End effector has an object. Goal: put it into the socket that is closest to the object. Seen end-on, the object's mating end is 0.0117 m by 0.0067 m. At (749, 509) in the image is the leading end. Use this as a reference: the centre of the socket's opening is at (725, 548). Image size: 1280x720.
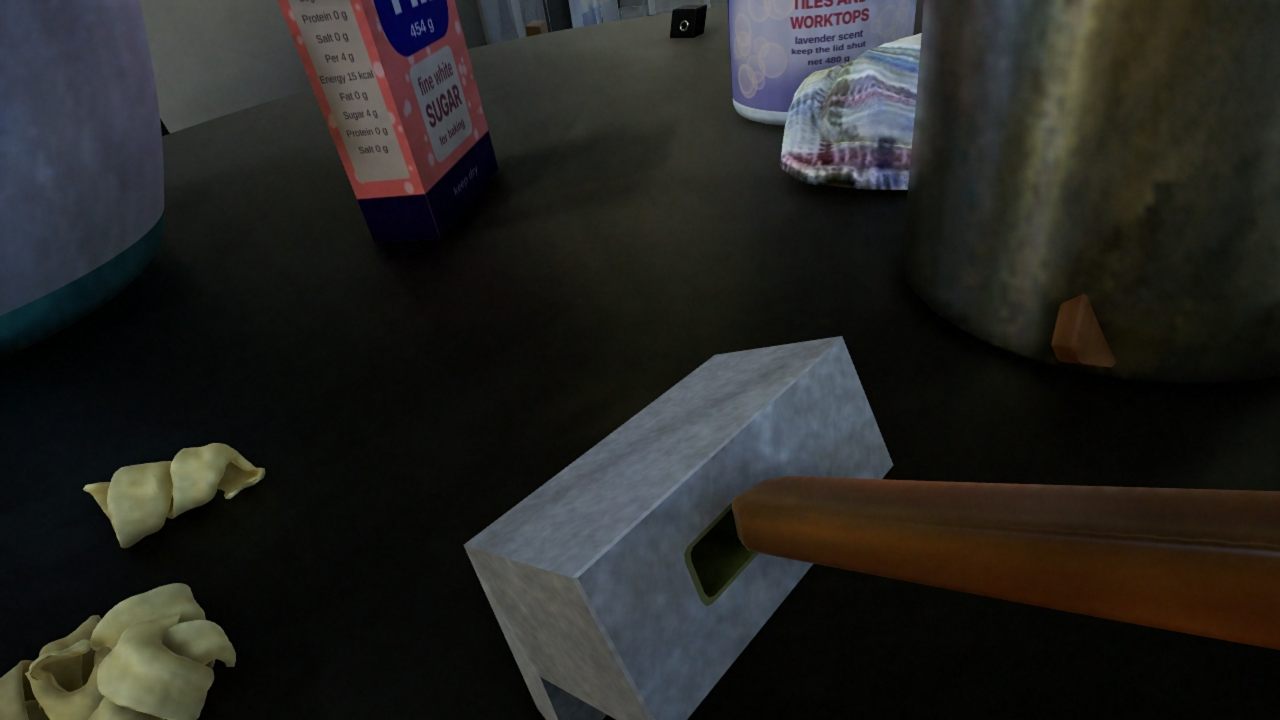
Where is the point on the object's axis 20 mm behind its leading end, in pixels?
(885, 526)
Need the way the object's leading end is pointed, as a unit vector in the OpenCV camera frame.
[-0.62, 0.08, 0.78]
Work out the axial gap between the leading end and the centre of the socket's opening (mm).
6.1
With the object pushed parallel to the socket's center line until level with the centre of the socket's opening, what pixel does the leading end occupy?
(717, 506)
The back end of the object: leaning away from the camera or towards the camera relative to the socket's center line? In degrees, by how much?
1.1° away
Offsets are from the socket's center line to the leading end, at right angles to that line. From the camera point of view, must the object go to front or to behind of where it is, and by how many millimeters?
To behind, 2.5 mm
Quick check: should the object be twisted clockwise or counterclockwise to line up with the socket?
counterclockwise
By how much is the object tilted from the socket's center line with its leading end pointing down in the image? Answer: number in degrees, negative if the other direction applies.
-0.8
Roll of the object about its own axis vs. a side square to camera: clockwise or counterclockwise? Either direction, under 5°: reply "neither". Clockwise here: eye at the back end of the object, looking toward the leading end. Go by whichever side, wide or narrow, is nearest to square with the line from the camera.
counterclockwise
